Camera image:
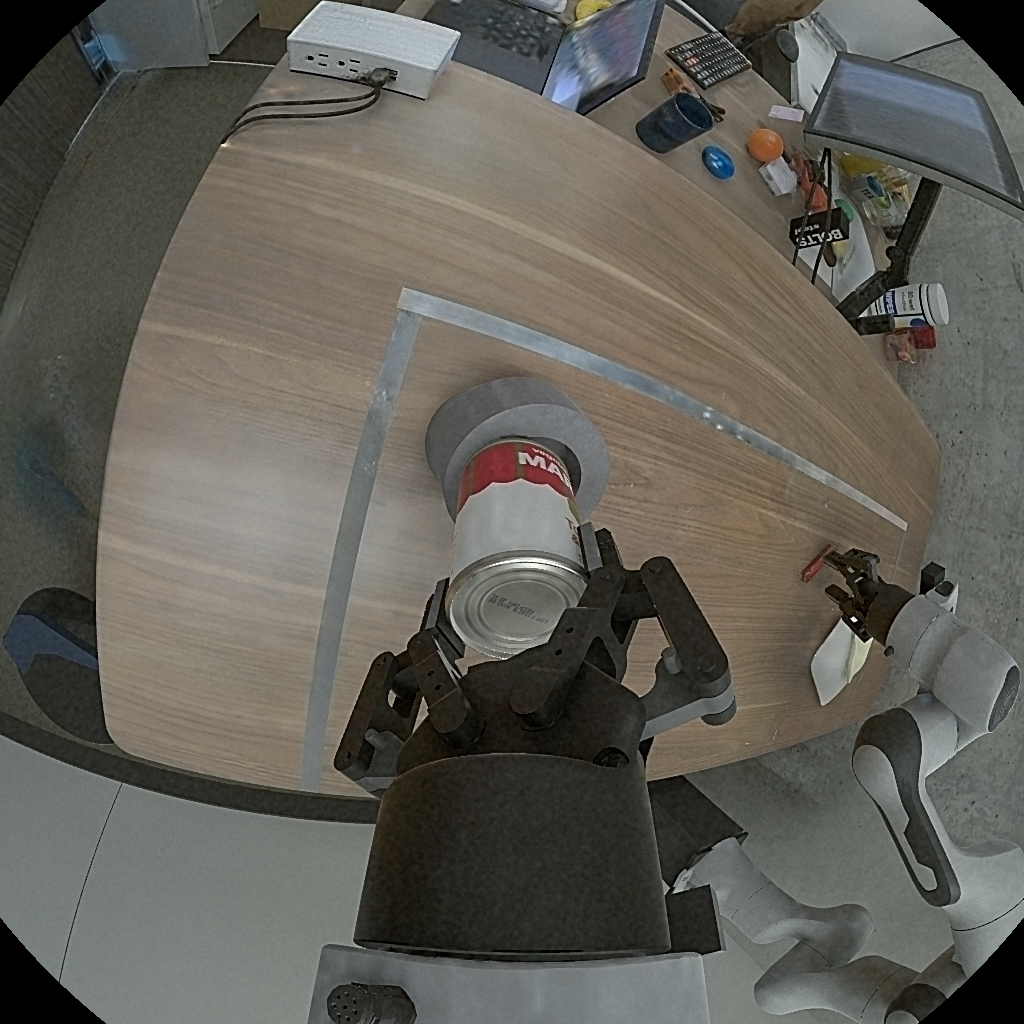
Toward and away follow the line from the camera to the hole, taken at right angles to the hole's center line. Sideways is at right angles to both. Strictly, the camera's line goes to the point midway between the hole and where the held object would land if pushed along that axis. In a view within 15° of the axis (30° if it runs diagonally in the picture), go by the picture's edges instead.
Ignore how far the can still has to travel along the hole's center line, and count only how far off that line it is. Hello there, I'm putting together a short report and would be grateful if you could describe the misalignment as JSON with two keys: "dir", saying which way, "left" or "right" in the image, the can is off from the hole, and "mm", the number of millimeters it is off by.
{"dir": "left", "mm": 9.5}

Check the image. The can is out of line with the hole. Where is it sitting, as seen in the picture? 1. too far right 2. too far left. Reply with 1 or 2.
2

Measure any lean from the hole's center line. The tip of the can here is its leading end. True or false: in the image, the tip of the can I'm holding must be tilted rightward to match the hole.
False

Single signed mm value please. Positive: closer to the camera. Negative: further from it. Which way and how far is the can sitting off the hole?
9.4

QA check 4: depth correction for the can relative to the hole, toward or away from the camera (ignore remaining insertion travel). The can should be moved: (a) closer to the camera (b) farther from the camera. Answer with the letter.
b

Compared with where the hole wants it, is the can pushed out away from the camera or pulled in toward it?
Pulled in

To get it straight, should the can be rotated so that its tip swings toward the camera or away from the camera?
Toward the camera

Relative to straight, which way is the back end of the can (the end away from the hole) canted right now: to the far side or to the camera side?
Camera side
